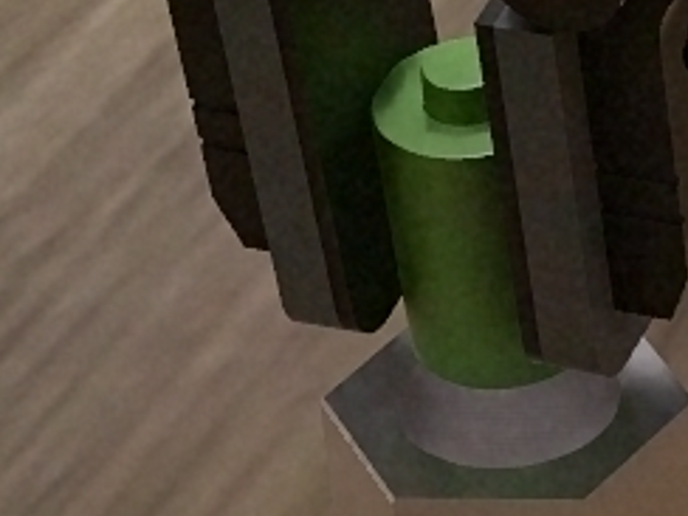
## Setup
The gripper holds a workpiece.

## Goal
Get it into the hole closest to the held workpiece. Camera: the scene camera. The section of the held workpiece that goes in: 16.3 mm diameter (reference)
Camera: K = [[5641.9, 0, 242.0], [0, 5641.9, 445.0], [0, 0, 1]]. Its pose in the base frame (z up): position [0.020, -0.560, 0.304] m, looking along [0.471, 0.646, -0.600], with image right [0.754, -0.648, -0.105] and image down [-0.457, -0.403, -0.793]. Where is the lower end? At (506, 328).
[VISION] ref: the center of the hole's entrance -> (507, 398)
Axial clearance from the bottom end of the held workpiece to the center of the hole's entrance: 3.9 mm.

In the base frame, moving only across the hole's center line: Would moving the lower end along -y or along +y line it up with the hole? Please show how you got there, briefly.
Move right ≈ -0.4 mm, along [0.77, -0.64, 0.00]
Move farther from the camera ≈ -4.6 mm, along [0.64, 0.77, 0.00]
y: -0.4 × -0.64 + -4.6 × 0.77 = -3.3 mm
Answer: -y
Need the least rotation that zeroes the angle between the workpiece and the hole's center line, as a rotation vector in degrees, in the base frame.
[-1, 4, 0]
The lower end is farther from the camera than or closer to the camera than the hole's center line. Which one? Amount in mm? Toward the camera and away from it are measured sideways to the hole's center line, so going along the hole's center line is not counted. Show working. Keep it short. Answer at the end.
Lower end at (506, 328), hole at (507, 398)
Gap along the axis ≈ 3.9 mm
Pushed straight in, it lands at (509, 366)
Its miss has a component of 32.3 px farther from the camera
Scale that way ≈ 7.1 px/mm
Offset = 32.3 / 7.1 = 4.5 mm
Answer: Farther, 4.5 mm
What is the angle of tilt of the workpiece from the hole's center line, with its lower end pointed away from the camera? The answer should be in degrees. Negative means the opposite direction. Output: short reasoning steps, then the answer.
If it were straight, the workpiece would be seen about 54° from end-on
It's seen about 51° from end-on
Its top leans 54 - 51 = 3° closer to the camera, so its lower end points farther from the camera
Answer: 3
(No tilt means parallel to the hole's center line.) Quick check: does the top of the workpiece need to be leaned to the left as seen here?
No.
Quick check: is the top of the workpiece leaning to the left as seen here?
Yes.
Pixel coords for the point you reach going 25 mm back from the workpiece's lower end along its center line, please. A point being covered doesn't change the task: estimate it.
(469, 92)
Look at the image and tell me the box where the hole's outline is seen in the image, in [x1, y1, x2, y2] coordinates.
[395, 331, 620, 468]
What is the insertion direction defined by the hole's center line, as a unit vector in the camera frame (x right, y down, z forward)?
[0.11, 0.79, 0.60]
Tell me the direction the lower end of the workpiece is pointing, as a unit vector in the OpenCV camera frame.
[0.15, 0.75, 0.64]
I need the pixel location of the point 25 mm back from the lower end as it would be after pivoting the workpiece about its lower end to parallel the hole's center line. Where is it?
(482, 80)
